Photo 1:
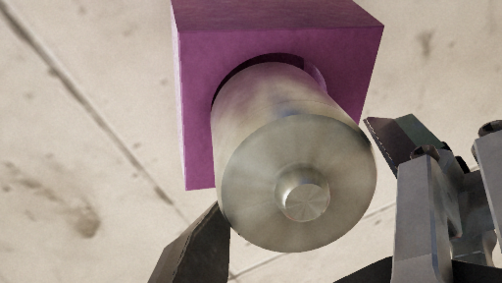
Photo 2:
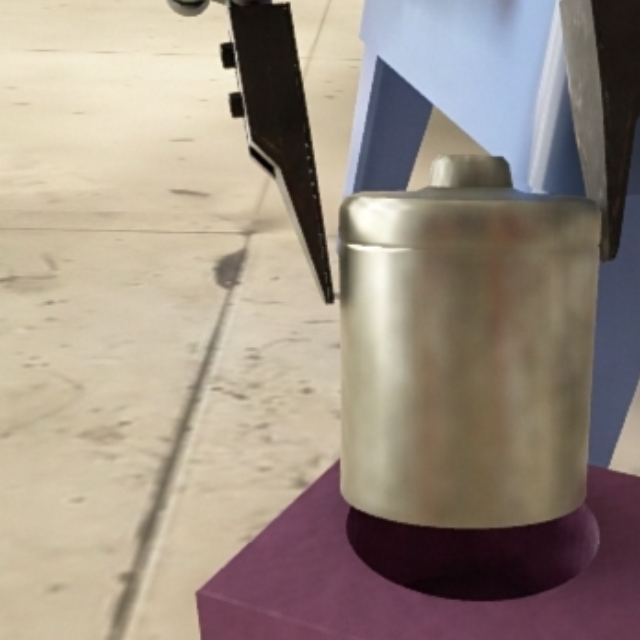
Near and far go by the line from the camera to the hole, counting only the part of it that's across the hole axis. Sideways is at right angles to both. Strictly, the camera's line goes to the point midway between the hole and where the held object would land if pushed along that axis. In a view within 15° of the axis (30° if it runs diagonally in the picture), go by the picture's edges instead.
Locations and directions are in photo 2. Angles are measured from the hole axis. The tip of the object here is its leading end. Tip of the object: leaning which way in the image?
Right
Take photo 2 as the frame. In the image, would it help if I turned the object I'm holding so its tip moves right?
No
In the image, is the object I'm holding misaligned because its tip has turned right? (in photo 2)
Yes
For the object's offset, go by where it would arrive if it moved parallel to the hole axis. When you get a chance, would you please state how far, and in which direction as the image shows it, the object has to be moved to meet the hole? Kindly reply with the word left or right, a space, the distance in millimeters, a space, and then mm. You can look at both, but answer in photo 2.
right 2.8 mm
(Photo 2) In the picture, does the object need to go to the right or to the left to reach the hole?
It needs to go to the right.
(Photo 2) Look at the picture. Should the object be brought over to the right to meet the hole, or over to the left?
right
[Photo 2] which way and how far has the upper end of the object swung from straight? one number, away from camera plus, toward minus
+15°
